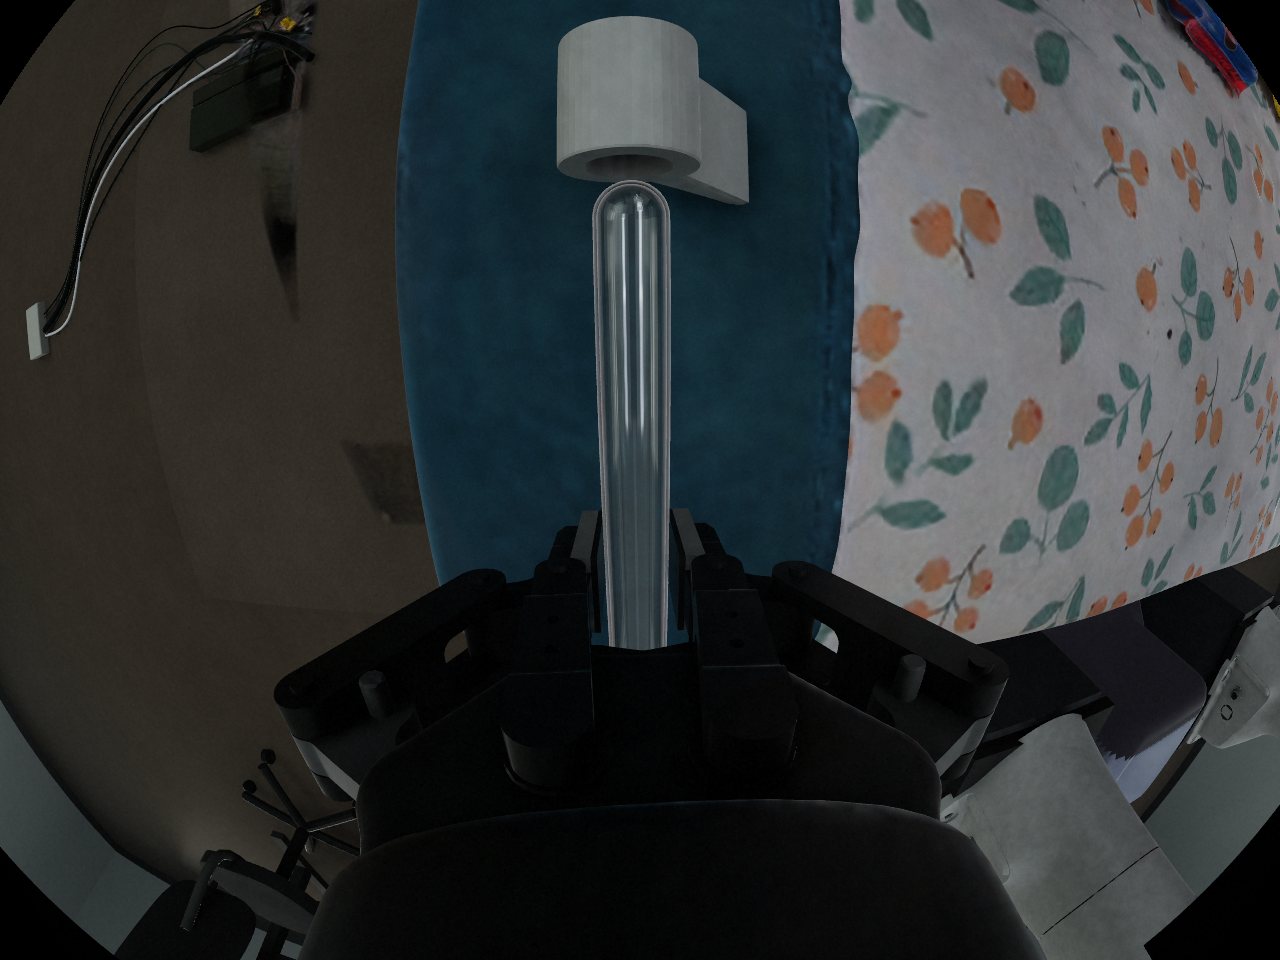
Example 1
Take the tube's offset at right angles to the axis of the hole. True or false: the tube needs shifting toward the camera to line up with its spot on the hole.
False
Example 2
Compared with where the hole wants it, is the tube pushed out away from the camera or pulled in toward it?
Pulled in
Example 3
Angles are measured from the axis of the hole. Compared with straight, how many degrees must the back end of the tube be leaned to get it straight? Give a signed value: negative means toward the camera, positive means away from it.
-3.0°
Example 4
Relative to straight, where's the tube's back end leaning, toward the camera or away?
It's leaning away from the camera.
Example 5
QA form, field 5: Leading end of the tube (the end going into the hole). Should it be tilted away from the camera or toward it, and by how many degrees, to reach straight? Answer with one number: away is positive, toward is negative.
3.0°
